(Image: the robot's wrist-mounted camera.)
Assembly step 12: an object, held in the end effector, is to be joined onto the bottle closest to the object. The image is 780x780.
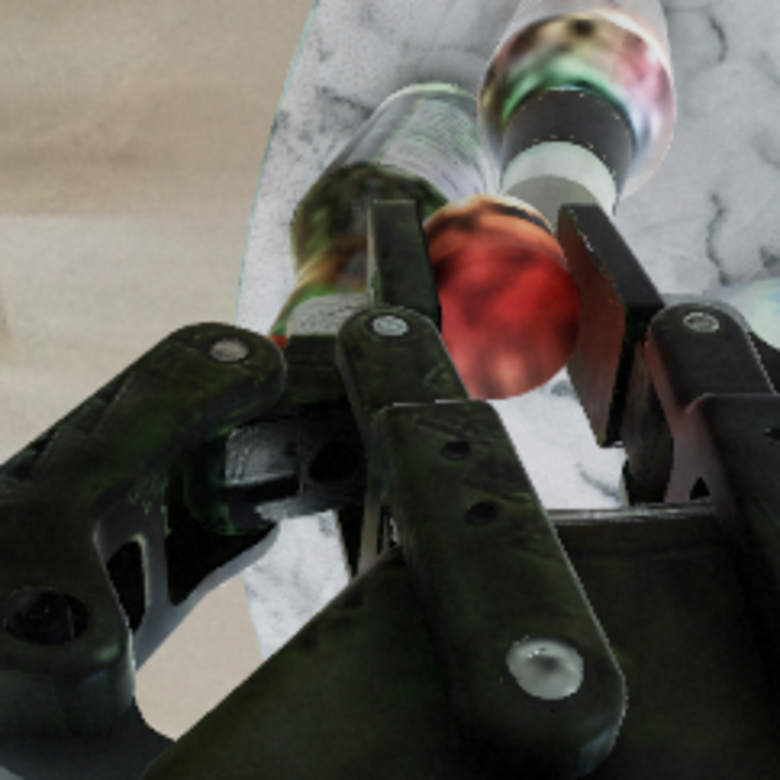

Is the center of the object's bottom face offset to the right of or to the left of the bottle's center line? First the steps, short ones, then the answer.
Leading end at [482, 267], bottle at [549, 232]
Gap along the axis ≈ 21.9 mm
Pushed straight on, it lands at [500, 216]
Its miss has a component of 52.2 px to the left
Scale that way ≈ 5.67 px/mm
Offset = 52.2 / 5.67 = 9.2 mm
Final answer: left
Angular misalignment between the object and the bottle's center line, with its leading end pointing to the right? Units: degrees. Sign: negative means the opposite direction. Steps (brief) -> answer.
Leading end at [482, 267]
10 mm back along its center line: [492, 295]
If it were straight, that would be at [472, 294]
The difference has a component of 19.3 px to the right
At about 6.69 px/mm, that's 19.3 / 6.69 = 2.9 mm
Its rear end leans asin(2.9 / 10) = 17° that way, so its leading end points to the left
Final answer: -17
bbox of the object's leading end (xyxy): [403, 193, 559, 336]
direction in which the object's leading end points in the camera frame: [0.02, -0.31, 0.95]
